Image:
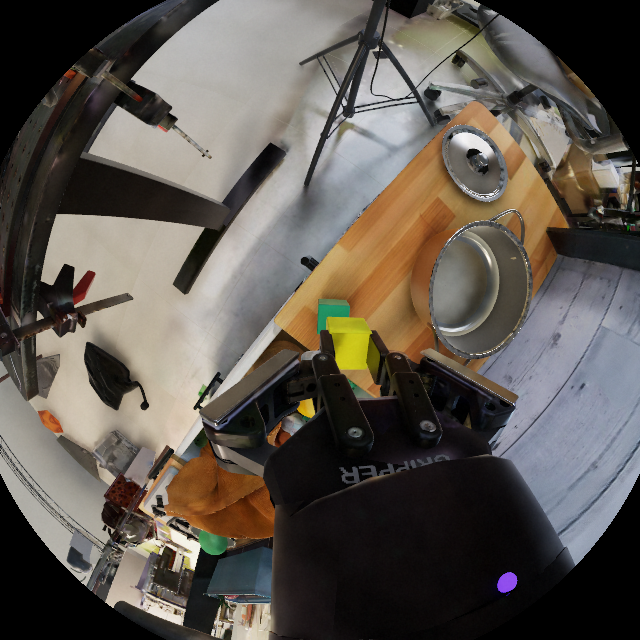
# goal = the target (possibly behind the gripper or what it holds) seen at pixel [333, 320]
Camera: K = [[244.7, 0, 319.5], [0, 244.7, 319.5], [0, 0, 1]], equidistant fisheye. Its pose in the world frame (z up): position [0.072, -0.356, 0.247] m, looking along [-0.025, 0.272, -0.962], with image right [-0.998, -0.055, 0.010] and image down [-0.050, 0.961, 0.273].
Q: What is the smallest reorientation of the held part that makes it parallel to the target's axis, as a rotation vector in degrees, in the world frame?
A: [5, 2, 0]

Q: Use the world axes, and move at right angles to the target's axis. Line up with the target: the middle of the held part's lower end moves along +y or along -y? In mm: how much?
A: 0.6 mm -y

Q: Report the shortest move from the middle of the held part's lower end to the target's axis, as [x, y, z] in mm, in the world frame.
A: [6.1, -0.6, 0.0]

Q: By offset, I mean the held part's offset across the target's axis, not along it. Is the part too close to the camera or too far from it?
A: Too far

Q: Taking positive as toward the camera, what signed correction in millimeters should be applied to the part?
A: +2.6 mm

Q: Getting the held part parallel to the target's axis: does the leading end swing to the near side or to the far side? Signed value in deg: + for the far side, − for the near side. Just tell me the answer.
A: 6

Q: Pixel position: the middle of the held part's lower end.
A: [343, 334]

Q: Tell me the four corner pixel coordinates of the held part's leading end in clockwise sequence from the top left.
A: [326, 316], [364, 317], [359, 350], [324, 350]

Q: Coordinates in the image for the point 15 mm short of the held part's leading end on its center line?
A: [346, 342]

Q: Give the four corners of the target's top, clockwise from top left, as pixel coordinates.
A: [318, 304], [350, 306], [347, 335], [317, 334]

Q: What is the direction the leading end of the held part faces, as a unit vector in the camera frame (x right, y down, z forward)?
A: [-0.04, -0.36, 0.93]

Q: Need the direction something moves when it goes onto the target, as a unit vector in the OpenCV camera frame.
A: [-0.01, -0.27, 0.96]

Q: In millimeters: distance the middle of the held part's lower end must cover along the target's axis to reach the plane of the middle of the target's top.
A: Can't tell exactly at this size: about 20 to 44 mm. A closer look would help.

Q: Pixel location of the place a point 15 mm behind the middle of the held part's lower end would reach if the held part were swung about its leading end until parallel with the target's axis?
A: [346, 340]

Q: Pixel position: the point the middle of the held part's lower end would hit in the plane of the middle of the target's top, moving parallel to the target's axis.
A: [339, 321]

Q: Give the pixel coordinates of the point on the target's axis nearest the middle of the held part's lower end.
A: [336, 333]

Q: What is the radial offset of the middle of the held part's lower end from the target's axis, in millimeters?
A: 6.2
